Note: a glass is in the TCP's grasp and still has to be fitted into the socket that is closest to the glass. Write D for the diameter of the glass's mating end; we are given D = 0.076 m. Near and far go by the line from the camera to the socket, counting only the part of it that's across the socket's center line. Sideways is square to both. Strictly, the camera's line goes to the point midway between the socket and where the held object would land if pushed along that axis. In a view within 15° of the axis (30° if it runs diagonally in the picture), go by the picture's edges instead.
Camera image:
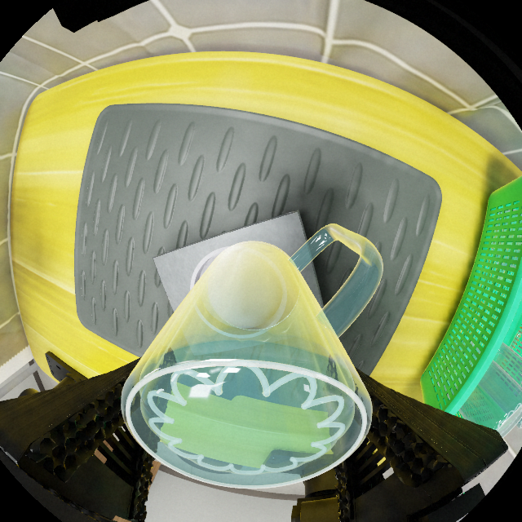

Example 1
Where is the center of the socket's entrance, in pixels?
(236, 295)
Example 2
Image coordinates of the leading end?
(253, 289)
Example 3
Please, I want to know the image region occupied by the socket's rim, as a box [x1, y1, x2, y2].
[194, 250, 282, 335]
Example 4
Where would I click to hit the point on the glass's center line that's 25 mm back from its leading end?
(252, 301)
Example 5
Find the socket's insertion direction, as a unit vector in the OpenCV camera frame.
[0.09, -0.21, 0.97]
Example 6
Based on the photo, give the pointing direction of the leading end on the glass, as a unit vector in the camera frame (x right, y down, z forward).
[-0.01, -0.22, 0.98]
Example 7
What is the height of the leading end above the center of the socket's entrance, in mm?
7
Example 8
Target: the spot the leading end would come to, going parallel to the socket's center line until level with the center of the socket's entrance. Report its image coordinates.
(254, 286)
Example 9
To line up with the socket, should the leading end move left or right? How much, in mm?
10 mm left
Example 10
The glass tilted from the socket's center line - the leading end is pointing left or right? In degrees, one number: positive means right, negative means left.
-5.4
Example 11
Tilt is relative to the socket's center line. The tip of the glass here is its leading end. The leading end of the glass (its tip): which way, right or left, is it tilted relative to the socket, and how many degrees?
Left, 5.4°
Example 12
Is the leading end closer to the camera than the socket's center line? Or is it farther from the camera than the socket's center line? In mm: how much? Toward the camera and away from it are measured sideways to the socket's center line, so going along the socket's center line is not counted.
14 mm closer
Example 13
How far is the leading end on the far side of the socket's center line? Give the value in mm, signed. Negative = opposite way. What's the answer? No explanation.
-14
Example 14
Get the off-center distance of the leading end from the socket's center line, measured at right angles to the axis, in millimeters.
17
